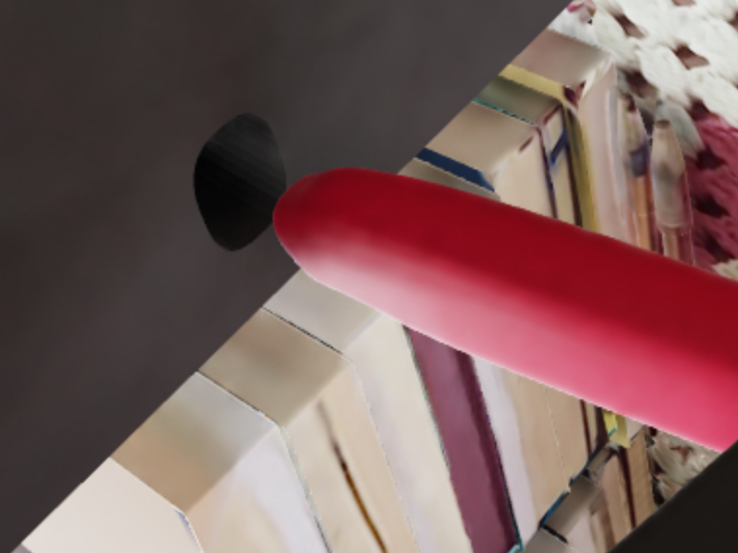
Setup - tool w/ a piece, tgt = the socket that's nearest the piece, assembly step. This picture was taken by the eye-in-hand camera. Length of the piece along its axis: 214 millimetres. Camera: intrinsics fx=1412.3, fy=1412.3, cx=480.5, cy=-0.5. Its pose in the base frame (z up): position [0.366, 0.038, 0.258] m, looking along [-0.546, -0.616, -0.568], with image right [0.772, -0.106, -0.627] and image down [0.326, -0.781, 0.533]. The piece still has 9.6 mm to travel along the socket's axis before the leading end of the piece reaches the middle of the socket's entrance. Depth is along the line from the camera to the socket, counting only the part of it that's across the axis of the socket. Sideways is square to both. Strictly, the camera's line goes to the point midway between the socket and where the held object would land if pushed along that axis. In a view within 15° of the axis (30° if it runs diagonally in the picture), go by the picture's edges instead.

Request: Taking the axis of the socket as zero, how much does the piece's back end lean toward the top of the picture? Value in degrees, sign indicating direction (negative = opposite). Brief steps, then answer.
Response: Leading end at (287, 206)
30 mm back along its center line: (528, 298)
If it were straight, that would be at (516, 339)
The difference has a component of 41.0 px toward the top of the picture
At about 11.15 px/mm, that's 41.0 / 11.15 = 3.7 mm
Its back end leans asin(3.7 / 30) = 7° that way, so its leading end points toward the bottom of the picture
So: 7

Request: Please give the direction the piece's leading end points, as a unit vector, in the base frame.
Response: [-0.99, -0.10, 0.08]

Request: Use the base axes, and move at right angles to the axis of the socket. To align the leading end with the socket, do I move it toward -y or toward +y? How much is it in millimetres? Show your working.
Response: Move toward the bottom of the picture ≈ 0.3 mm, along [0.00, -0.49, 0.87]
Move away from the viewer ≈ 3.6 mm, along [0.00, -0.87, -0.49]
y: 0.3 × -0.49 + 3.6 × -0.87 = -3.3 mm
So: 3.3 mm -y

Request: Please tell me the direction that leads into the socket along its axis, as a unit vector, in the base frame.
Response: [-1.00, 0.00, 0.00]

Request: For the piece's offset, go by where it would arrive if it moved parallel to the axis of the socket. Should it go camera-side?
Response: No.

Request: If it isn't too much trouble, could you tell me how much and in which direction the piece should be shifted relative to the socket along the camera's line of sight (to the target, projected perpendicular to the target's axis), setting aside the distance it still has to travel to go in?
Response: 3.6 mm away from the camera

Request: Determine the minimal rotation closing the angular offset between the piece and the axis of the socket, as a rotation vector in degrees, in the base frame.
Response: [0, -5, -6]

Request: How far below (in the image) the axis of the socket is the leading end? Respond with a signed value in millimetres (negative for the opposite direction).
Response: -0.3

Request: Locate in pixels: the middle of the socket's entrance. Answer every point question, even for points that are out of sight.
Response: (241, 182)

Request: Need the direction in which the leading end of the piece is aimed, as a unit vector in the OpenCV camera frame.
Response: [-0.81, -0.20, 0.55]

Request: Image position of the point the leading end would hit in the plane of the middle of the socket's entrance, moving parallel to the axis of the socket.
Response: (225, 169)
